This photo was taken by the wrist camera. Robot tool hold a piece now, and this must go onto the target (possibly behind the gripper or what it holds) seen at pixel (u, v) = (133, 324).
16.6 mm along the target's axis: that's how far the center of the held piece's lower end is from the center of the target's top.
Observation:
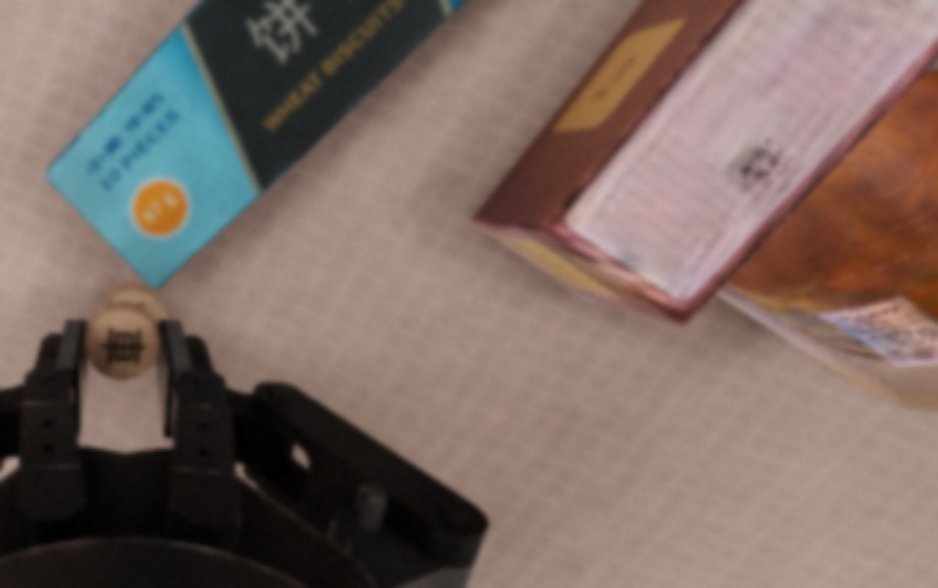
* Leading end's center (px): (122, 335)
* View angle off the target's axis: 14°
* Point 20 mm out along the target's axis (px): (133, 338)
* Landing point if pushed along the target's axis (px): (122, 323)
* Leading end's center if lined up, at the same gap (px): (133, 336)
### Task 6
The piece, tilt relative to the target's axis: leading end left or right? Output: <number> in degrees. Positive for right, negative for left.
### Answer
-1
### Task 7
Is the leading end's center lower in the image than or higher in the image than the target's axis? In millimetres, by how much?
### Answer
0.2 mm higher
